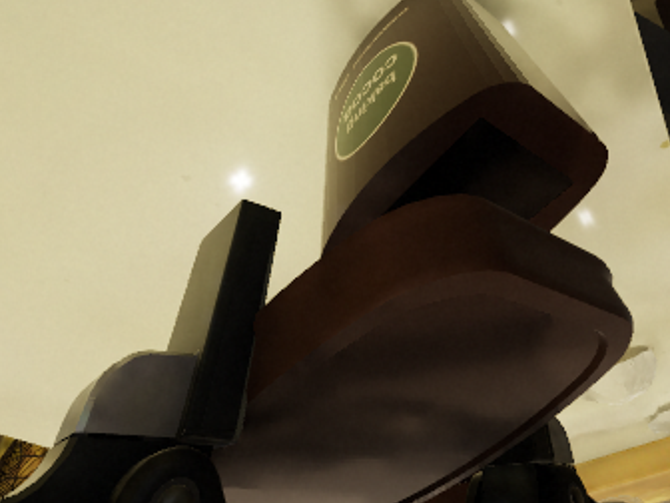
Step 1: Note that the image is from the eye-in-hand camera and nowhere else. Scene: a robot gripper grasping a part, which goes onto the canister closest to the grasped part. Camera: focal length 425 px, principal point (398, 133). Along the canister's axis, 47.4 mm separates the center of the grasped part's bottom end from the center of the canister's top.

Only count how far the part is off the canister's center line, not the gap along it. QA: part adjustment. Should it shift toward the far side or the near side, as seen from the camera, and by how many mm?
Far side, 8 mm
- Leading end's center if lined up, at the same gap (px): (503, 371)
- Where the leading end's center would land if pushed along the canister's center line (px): (370, 216)
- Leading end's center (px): (381, 376)
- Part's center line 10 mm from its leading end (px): (390, 428)
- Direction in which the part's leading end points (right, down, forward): [-0.21, -0.56, 0.80]
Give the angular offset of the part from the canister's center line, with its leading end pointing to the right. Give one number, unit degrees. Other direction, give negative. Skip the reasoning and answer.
-6
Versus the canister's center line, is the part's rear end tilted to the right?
Yes
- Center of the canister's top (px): (457, 218)
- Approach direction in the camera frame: [-0.11, -0.57, 0.82]
